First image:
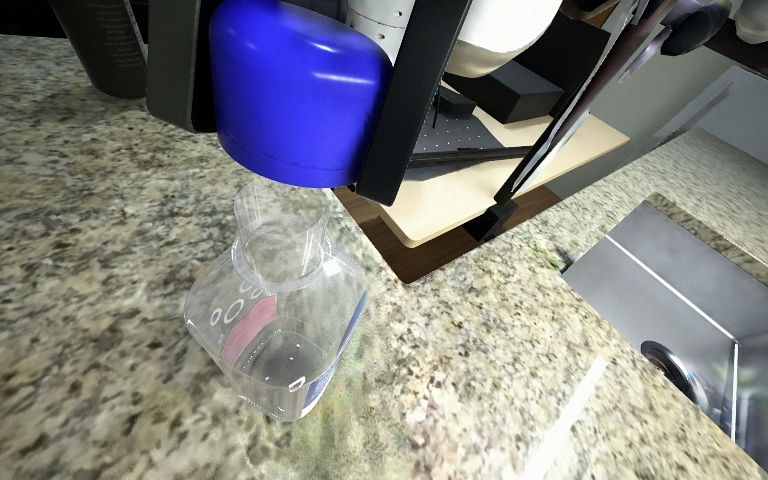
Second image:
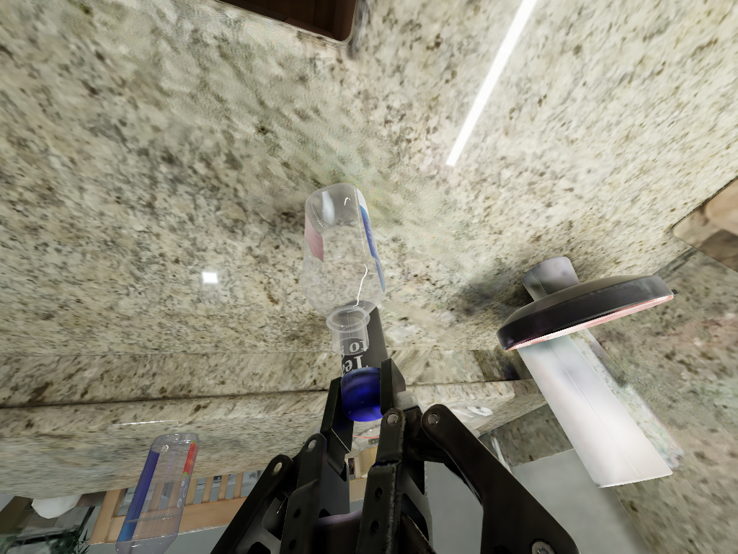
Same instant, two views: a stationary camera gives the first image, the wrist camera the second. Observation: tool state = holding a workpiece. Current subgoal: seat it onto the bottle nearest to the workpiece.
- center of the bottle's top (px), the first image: [284, 205]
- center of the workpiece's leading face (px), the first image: [302, 143]
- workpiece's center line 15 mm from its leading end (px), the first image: [311, 64]
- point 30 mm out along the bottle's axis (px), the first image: [283, 98]
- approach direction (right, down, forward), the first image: [-0.27, 0.61, 0.74]
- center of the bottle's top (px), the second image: [351, 346]
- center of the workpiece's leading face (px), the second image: [365, 379]
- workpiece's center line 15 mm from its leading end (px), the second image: [368, 404]
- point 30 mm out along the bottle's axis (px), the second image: [356, 391]
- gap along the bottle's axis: 23.7 mm
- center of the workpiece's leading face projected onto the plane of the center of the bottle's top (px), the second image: [360, 345]
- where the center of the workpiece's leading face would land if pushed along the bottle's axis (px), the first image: [299, 218]
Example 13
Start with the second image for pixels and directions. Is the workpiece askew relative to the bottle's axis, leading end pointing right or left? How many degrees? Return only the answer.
1° right
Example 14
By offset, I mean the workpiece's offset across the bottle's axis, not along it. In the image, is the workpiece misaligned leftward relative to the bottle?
No
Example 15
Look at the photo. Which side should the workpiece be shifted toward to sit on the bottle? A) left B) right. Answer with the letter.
A
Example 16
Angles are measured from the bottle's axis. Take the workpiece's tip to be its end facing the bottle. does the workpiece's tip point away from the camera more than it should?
yes
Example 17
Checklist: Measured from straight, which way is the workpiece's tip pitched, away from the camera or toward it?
The tip is pitched 5° away from the camera.
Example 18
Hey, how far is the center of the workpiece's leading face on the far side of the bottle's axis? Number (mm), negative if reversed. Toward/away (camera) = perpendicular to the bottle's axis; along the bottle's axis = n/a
+0.4
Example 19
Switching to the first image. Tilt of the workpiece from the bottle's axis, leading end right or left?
left
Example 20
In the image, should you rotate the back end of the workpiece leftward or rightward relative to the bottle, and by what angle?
Leftward, 3°
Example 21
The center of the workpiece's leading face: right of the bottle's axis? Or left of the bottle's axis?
right
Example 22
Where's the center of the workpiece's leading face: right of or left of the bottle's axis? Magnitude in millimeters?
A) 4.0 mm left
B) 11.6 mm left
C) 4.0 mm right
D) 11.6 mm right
C
